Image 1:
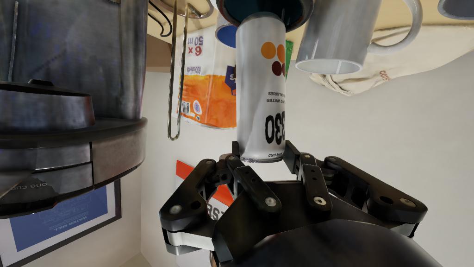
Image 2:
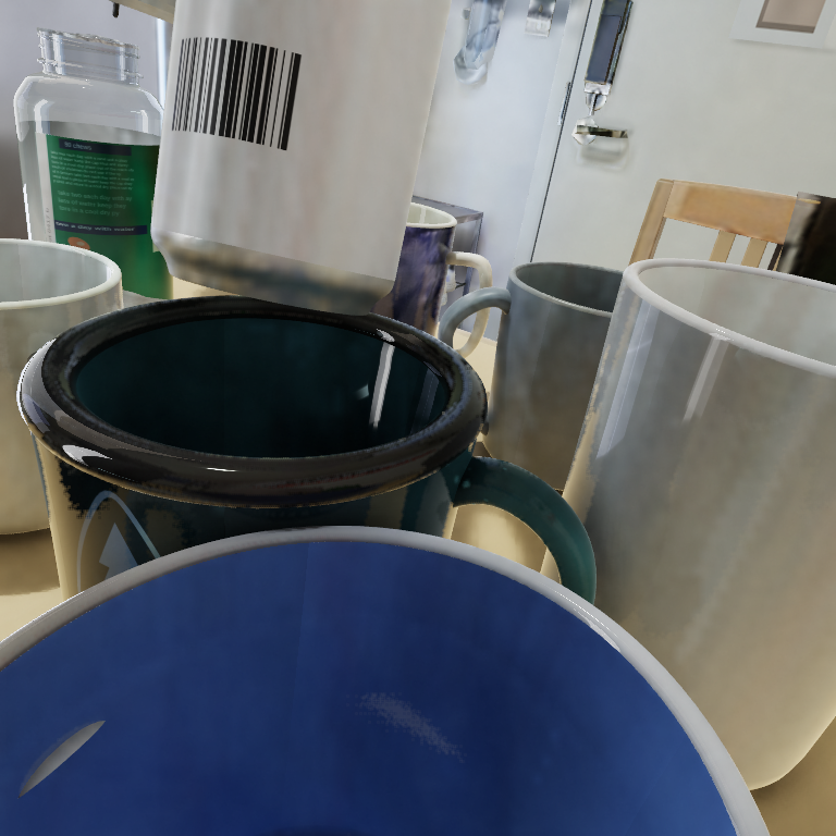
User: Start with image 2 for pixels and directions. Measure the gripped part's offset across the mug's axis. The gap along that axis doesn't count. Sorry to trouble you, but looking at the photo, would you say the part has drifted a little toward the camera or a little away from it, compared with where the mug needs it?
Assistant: away
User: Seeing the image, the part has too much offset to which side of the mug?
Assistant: The left
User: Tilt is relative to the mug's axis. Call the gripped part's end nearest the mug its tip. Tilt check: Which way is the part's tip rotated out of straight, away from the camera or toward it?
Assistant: The tip is rotated 14° toward the camera.
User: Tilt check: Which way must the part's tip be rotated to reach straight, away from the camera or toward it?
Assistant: The tip must be rotated 14° away from the camera.
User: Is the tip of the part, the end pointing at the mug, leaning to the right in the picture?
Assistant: No
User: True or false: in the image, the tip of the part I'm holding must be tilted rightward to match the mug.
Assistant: True
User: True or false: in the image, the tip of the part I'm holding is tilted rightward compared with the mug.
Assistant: False
